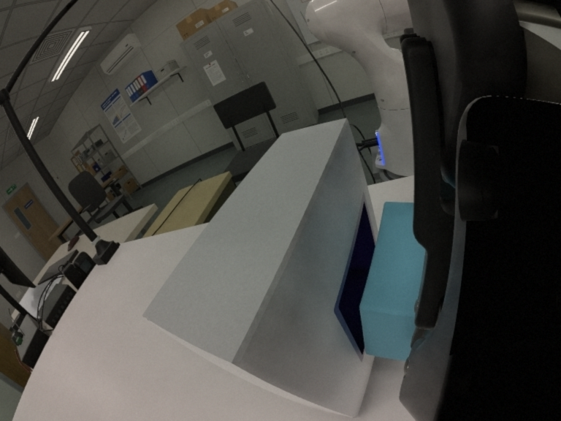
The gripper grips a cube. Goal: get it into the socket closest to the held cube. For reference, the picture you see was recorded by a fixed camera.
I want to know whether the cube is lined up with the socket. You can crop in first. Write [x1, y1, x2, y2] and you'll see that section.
[220, 100, 520, 400]
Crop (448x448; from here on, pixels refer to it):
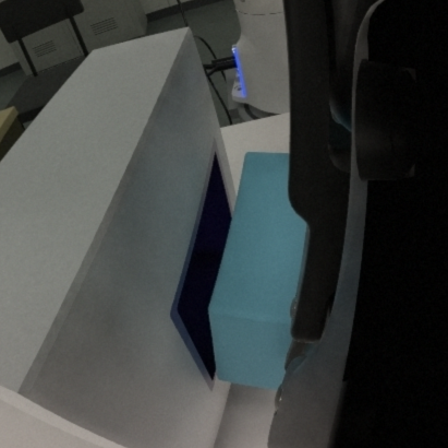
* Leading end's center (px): (234, 273)
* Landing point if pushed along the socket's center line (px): (217, 273)
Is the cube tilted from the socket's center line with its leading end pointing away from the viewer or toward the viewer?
Toward
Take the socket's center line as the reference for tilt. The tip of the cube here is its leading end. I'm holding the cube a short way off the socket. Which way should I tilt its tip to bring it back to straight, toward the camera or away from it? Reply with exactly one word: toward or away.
away
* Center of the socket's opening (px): (218, 273)
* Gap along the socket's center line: 6.1 mm
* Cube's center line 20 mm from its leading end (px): (290, 280)
